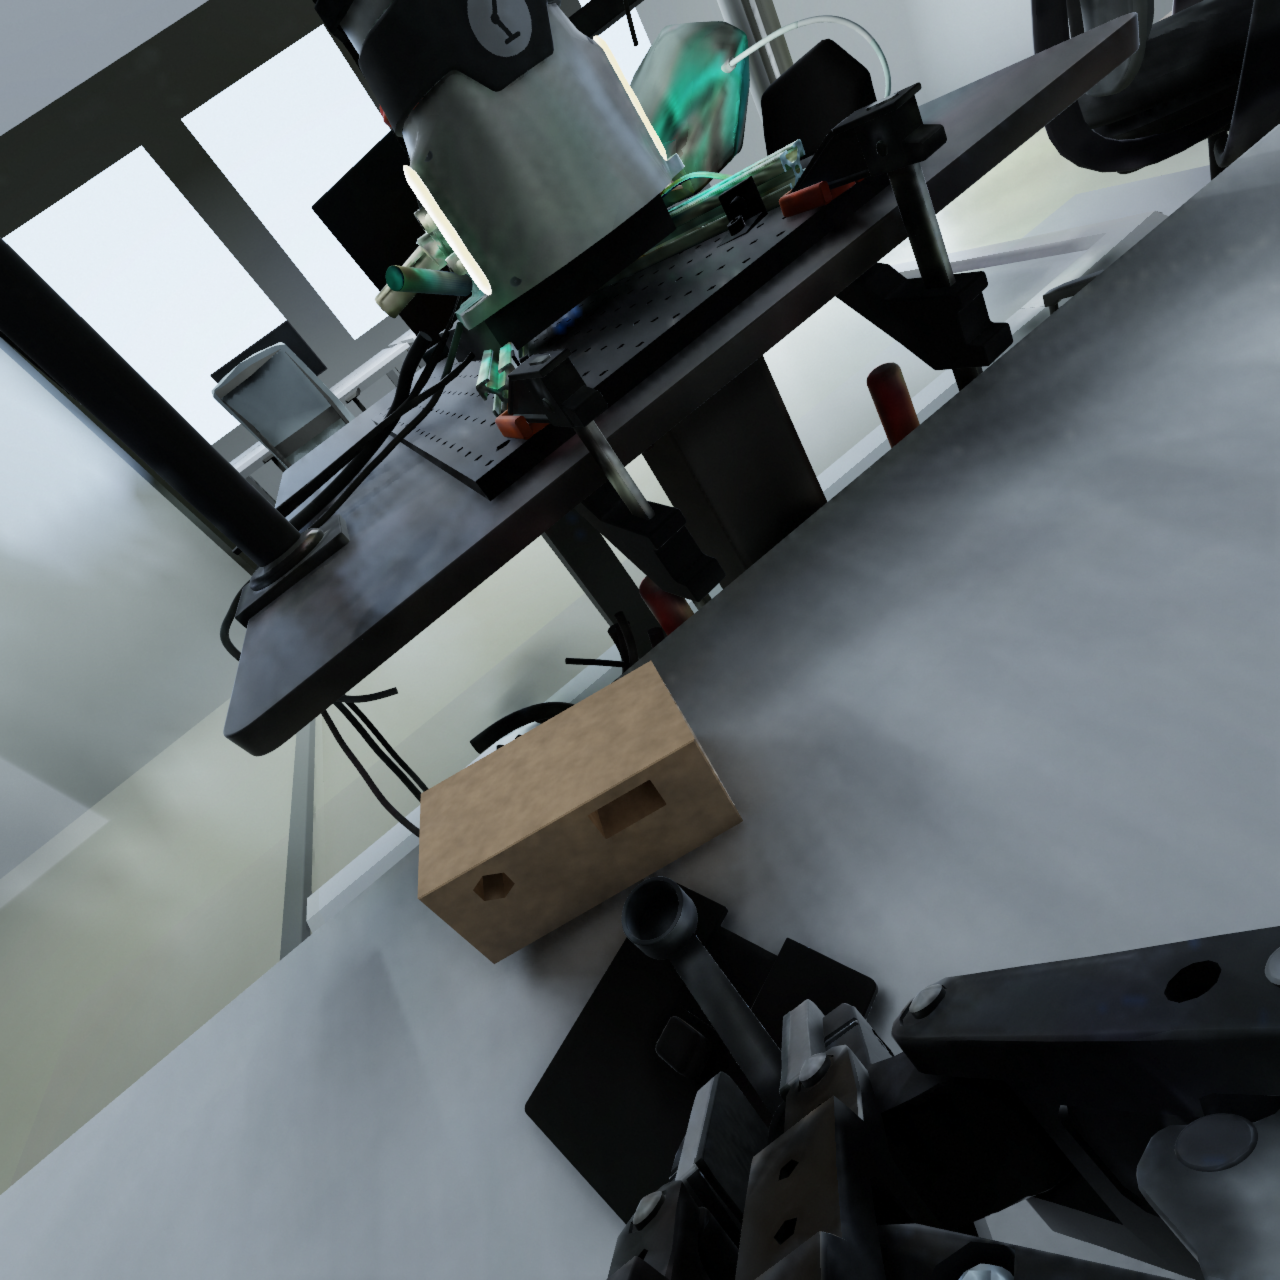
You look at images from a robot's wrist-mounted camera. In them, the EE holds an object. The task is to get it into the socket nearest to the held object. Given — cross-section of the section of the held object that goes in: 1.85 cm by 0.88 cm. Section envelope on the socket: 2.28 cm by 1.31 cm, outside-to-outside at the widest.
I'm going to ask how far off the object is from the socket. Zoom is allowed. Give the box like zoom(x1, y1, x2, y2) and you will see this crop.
zoom(310, 640, 900, 1230)
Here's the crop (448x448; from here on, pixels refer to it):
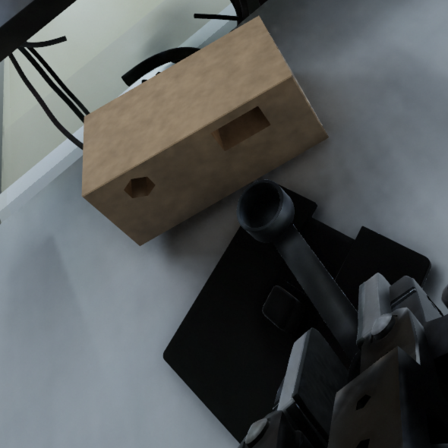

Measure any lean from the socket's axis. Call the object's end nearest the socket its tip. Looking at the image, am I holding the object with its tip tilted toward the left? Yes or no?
Yes

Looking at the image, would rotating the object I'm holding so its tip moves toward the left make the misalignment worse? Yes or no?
Yes
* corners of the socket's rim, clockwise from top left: (210, 133), (258, 105), (271, 124), (224, 151)

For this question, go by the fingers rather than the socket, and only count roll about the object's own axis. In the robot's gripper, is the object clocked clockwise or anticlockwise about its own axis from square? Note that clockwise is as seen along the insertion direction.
clockwise
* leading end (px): (252, 192)

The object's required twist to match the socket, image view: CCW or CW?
CW

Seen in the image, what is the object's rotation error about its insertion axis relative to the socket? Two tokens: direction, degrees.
anticlockwise 4

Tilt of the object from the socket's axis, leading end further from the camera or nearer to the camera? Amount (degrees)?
further, 4°

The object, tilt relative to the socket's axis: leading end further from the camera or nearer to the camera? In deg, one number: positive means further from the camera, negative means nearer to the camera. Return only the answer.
4
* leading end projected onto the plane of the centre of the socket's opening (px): (233, 133)
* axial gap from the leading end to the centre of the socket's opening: 31.6 mm
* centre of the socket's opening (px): (241, 129)
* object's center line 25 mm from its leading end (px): (288, 242)
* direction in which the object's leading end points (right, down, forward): [-0.45, -0.32, 0.83]

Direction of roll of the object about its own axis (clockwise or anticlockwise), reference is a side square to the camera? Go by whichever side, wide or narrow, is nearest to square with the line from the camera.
anticlockwise
